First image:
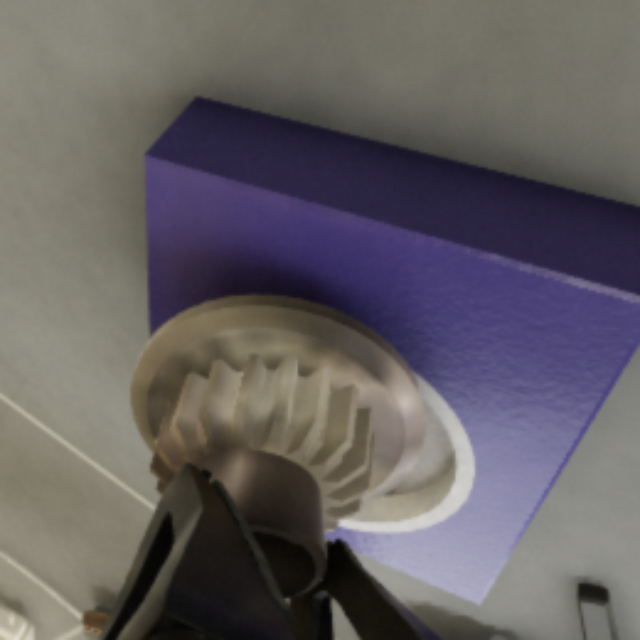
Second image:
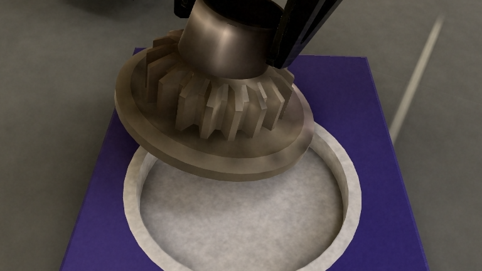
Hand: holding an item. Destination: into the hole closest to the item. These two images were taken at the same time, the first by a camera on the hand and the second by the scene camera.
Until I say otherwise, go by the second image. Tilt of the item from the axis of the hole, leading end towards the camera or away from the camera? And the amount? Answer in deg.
Towards, 4 deg
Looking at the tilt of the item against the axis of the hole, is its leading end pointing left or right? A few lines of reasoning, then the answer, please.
Leading end at (215, 108)
30 mm back along its center line: (234, 43)
If it were straight, that would be at (215, 44)
The difference has a component of 19.5 px right
At about 2.82 px/mm, that's 19.5 / 2.82 = 6.9 mm
Its rear end leans asin(6.9 / 30) = 13° that way, so its leading end points left
Final answer: Left
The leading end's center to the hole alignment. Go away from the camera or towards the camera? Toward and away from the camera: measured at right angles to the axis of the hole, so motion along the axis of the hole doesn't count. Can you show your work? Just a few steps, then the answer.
The second image: leading end at (215, 108), hole at (242, 179)
The first image: leading end at (274, 405), hole at (318, 435)
Let g be the gap along the axis, d the offset away from the second image's camera, and s the offset to the right in the second image
s ≈ -11.0 mm
In the second image it looks 27.4 mm out along the axis: 0.64 g + 0.77 d + 0.04 s = 27.4
In the first image it looks -2.6 mm out along the axis: 0.82 g - 0.56 d - 0.06 s = -2.6
Solving: g = 13.2 mm, d = 25.2 mm
Final answer: Towards
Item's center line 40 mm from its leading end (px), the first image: (256, 540)
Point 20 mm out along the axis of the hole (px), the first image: (297, 491)
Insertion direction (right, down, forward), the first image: [0.41, -0.56, 0.72]
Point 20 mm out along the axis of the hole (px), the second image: (244, 142)
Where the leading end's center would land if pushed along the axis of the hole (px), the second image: (216, 132)
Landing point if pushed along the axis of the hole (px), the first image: (289, 369)
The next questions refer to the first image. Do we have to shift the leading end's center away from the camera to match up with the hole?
Yes
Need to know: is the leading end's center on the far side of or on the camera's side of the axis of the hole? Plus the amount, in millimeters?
Camera's side, 23.3 mm
